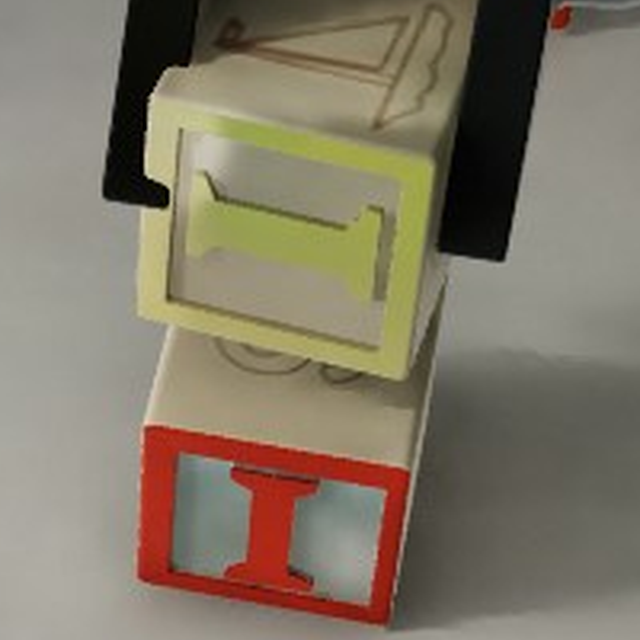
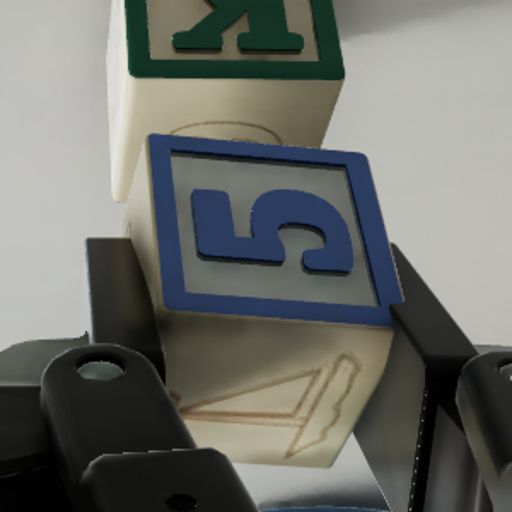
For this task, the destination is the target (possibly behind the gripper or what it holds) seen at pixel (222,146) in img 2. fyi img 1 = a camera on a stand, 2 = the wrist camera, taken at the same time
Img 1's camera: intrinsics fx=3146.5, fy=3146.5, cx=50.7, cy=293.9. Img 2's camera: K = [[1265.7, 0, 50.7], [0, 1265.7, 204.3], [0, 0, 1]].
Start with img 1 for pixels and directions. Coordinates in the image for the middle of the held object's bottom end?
(306, 262)
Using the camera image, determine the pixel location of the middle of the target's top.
(299, 341)
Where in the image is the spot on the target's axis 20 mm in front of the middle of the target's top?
(312, 219)
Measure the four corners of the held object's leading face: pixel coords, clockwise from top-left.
(214, 150), (472, 209), (406, 385), (132, 318)
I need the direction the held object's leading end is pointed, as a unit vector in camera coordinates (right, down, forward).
[-0.04, 0.76, 0.65]
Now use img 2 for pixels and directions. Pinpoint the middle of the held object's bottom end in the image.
(228, 219)
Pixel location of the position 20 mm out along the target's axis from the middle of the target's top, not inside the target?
(234, 265)
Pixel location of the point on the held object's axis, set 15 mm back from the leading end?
(241, 305)
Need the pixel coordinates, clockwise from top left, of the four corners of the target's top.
(127, 76), (349, 78), (304, 206), (111, 205)
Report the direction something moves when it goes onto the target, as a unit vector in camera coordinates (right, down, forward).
[-0.01, -0.83, 0.55]
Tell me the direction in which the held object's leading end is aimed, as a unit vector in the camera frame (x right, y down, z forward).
[-0.01, -0.74, 0.68]
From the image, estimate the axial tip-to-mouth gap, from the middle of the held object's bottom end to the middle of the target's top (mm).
12.8
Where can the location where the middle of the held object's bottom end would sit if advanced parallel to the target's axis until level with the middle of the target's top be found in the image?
(221, 145)
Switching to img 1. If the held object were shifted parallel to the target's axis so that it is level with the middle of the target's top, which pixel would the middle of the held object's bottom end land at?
(298, 339)
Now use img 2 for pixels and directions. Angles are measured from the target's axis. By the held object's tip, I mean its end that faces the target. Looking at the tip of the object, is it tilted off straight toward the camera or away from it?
Away
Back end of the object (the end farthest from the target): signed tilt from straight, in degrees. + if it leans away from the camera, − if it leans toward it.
-9°
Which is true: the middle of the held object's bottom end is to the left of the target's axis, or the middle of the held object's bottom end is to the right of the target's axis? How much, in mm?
0.1 mm left
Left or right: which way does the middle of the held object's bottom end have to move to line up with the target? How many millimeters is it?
0.1 mm right
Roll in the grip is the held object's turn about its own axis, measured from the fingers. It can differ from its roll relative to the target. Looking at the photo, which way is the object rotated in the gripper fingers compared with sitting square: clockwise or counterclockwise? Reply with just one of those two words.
clockwise
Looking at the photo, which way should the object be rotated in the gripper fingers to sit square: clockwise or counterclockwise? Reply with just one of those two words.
counterclockwise
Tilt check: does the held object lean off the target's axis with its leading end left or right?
Left
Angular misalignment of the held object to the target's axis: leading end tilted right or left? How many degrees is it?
2° left
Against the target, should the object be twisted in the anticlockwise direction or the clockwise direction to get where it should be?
anticlockwise
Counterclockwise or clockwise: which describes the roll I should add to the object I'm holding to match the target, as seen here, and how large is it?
Counterclockwise, 6°.
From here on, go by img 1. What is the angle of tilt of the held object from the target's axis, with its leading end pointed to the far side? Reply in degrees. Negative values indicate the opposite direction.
-9
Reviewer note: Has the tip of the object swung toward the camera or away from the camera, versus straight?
The tip has swung 9° toward the camera.
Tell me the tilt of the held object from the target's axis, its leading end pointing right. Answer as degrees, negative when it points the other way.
-1
